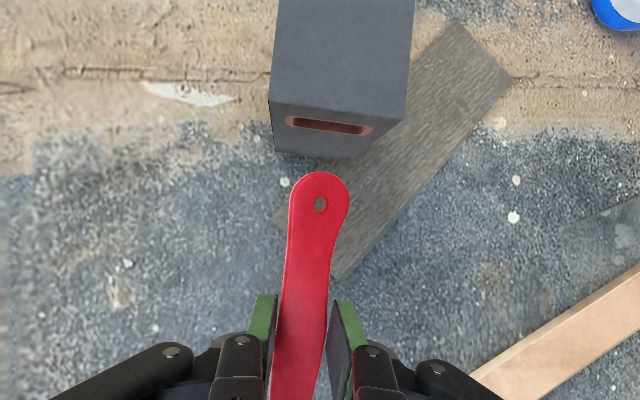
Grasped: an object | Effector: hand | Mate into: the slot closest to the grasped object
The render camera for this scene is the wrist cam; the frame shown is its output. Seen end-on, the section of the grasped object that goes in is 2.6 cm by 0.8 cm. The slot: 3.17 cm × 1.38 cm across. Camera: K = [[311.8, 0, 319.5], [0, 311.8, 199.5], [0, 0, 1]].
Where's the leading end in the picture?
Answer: (324, 171)
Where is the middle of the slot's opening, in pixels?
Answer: (328, 126)
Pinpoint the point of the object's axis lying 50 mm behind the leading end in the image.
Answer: (308, 285)
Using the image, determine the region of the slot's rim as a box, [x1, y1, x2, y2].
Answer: [292, 116, 367, 134]
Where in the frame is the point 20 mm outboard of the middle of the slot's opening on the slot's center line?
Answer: (323, 171)
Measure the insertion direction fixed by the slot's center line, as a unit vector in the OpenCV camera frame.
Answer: [0.11, -0.99, 0.05]
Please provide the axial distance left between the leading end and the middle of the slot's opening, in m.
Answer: 0.0207 m
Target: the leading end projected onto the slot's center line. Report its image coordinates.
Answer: (323, 172)
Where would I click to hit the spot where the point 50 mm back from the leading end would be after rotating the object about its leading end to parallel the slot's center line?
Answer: (311, 289)
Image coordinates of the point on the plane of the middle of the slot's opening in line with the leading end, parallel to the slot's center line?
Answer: (329, 124)
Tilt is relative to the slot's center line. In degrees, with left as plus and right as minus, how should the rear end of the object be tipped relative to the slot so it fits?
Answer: -2°
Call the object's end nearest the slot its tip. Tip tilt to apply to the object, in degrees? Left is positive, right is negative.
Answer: +2°
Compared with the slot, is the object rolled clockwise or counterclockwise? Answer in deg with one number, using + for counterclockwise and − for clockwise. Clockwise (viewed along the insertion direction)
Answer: -5
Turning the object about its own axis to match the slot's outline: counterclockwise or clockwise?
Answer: counterclockwise
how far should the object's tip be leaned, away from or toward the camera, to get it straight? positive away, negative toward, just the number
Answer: +6°
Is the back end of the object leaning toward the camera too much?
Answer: No
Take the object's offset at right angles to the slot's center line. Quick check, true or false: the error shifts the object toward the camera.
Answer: True
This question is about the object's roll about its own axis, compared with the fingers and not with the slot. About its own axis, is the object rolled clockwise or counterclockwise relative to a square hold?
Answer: clockwise
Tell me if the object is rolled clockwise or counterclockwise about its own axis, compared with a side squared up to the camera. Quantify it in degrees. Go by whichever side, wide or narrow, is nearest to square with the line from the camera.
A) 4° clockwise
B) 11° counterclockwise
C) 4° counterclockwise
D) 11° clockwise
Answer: D
